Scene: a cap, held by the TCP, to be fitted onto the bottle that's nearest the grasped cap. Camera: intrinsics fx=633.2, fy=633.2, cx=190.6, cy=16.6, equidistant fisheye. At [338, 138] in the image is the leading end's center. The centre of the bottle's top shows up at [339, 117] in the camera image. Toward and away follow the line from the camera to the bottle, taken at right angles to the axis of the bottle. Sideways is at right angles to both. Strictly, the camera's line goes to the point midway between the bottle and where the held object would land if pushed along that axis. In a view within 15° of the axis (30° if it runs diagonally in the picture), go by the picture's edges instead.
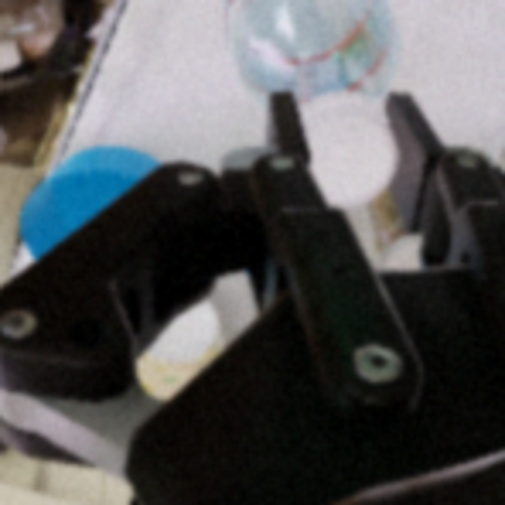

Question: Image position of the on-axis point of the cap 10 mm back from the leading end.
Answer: [344, 156]
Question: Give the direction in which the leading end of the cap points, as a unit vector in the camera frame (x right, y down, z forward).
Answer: [0.06, -0.31, 0.95]
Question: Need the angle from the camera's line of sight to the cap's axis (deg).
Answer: 30.3
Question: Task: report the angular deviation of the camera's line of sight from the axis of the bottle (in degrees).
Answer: 34.3
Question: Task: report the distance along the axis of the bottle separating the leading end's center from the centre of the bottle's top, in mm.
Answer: 13.5
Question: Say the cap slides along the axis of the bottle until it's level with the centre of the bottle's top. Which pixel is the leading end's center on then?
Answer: [330, 111]
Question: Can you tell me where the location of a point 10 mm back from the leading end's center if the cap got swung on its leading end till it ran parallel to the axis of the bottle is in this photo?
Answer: [344, 160]
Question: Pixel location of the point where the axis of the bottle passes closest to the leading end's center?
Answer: [347, 144]
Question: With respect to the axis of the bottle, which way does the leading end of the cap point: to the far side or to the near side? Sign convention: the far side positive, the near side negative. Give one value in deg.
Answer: 5.8
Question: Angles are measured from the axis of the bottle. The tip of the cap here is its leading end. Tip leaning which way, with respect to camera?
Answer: Away from the camera.
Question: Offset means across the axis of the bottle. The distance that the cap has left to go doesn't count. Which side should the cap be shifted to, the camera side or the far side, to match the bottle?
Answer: The far side, 2.9 mm.
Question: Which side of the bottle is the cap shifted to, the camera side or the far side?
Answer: The camera side, 2.9 mm.
